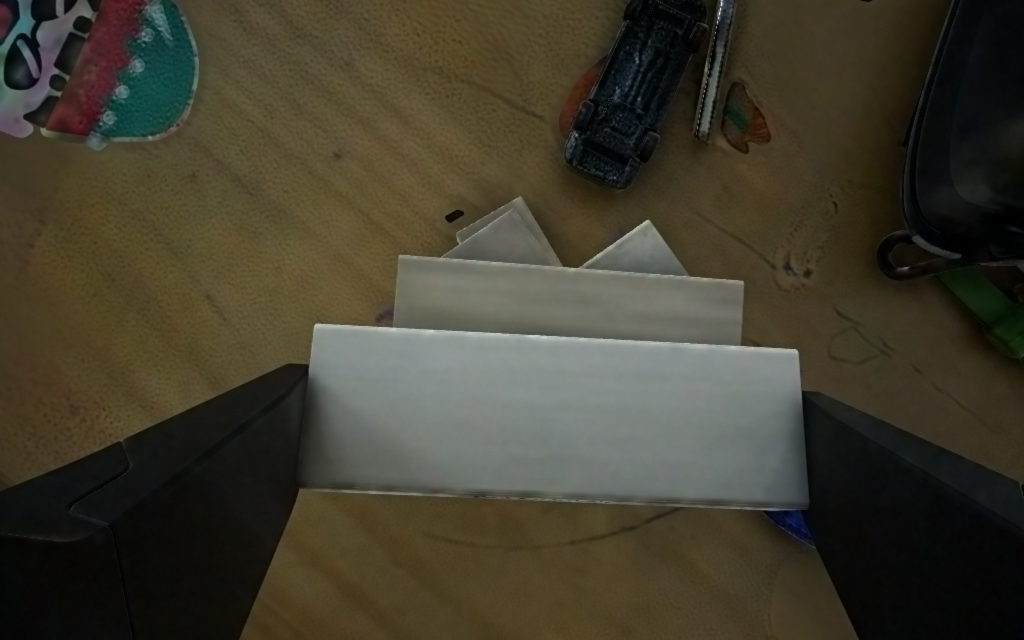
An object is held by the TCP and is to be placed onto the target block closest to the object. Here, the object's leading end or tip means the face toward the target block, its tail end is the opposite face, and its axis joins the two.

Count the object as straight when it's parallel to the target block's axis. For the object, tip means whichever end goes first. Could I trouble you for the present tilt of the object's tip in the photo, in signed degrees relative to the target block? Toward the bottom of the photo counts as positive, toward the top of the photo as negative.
+12°

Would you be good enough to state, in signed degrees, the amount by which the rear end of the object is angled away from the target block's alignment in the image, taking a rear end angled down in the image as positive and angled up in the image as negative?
-12°

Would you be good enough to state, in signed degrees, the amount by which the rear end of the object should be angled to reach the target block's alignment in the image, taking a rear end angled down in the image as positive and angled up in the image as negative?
+12°

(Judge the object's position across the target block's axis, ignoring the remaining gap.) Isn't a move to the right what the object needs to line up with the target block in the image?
Yes

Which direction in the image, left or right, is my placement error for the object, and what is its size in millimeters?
Left, 7 mm

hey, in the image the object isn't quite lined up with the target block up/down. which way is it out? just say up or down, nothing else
down
